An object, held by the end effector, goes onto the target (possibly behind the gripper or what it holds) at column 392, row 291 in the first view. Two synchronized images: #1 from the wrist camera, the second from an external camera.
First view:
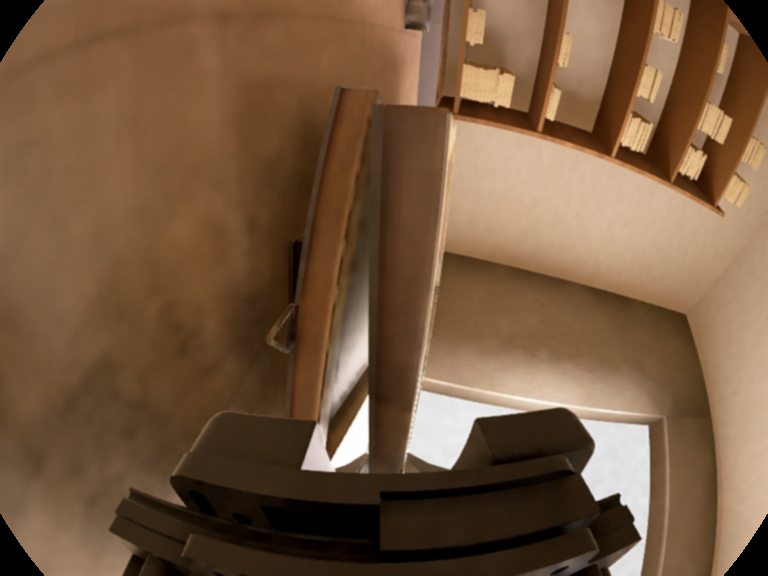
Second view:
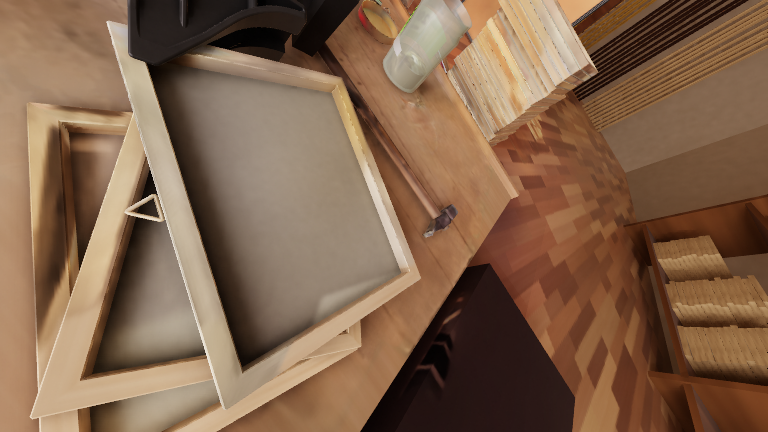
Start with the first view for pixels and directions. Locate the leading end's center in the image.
(417, 272)

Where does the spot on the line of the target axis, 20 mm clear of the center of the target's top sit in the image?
(422, 297)

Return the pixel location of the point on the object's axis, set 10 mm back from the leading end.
(433, 274)

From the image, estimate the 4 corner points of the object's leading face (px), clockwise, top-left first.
(372, 104), (440, 124), (424, 298), (369, 508)

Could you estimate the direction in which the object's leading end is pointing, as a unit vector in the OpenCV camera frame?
[-0.97, -0.14, 0.18]

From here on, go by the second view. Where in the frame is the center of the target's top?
(262, 206)

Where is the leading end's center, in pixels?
(290, 190)

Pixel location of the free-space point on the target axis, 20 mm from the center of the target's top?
(267, 196)

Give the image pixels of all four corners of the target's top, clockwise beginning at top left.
(152, 51), (351, 125), (362, 347), (25, 423)

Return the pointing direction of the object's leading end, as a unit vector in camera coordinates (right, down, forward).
[-0.62, 0.31, 0.72]

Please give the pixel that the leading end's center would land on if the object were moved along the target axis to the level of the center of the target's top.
(286, 197)

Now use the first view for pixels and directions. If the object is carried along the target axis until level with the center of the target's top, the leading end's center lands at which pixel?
(394, 267)

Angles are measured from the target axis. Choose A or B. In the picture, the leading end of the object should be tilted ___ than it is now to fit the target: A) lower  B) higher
B

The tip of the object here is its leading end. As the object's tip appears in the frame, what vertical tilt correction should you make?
Tip tilted up

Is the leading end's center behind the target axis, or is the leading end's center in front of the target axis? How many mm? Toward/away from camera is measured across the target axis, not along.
In front, 12.8 mm

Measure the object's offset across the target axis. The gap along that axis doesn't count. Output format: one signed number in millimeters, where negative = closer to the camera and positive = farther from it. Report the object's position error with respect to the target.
-12.8

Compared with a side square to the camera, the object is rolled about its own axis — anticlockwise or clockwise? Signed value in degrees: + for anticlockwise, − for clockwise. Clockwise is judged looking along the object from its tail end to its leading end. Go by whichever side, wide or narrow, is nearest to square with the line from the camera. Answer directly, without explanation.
27

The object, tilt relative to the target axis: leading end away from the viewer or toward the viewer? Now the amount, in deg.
0 deg

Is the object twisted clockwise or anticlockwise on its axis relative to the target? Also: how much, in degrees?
Anticlockwise, 21 deg
